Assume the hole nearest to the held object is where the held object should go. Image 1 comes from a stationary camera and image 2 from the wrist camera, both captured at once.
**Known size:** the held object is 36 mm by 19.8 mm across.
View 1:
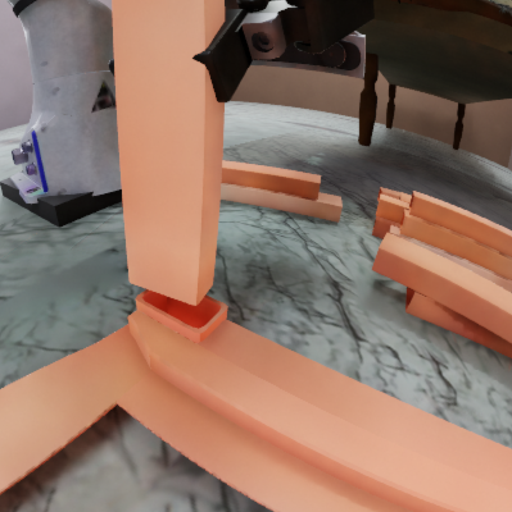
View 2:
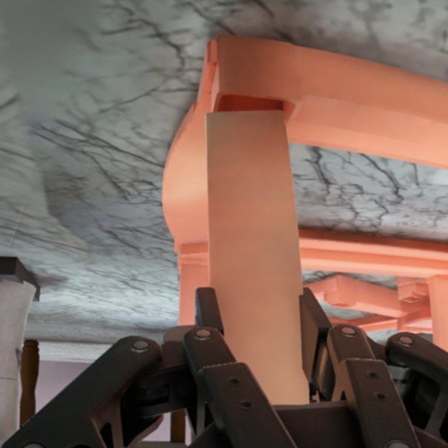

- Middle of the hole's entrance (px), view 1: x=180, y=302
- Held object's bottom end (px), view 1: x=171, y=282
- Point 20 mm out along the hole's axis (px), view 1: x=180, y=267
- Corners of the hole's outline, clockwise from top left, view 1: x=138, y=298, x=165, y=279, x=224, y=306, x=199, y=331
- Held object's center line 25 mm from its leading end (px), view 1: x=171, y=235
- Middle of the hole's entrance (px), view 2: x=255, y=110
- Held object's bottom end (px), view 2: x=244, y=123
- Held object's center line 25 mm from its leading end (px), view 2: x=248, y=168
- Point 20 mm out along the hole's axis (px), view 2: x=257, y=143
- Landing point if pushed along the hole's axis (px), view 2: x=243, y=108
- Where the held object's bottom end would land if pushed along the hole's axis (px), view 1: x=171, y=297
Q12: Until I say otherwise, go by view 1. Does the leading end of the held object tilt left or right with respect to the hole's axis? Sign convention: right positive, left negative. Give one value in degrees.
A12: -2.1
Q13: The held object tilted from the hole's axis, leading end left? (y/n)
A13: Yes
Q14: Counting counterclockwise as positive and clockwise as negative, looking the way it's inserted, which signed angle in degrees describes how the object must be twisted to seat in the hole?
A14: -10.8°
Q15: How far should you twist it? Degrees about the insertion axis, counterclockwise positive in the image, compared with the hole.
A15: -10.8
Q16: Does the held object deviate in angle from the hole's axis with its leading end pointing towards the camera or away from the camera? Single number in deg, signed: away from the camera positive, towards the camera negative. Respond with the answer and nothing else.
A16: -0.4
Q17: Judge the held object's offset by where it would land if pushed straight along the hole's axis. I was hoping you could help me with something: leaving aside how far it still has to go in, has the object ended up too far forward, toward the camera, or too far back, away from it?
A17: back
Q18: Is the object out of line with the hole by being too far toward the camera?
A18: No
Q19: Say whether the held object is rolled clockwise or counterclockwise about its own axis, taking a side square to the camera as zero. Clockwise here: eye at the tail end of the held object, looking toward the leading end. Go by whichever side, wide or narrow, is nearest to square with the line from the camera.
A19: Clockwise
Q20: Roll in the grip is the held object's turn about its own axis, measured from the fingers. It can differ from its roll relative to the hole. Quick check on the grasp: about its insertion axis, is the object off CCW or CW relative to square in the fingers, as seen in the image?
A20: CCW
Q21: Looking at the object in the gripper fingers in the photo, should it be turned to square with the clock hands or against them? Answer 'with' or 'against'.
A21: with
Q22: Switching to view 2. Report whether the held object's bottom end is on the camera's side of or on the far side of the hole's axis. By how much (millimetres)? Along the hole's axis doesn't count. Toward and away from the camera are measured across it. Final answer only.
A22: 1.5 mm to the camera's side
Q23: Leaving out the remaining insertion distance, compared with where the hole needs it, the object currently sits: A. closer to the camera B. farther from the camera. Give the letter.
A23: A
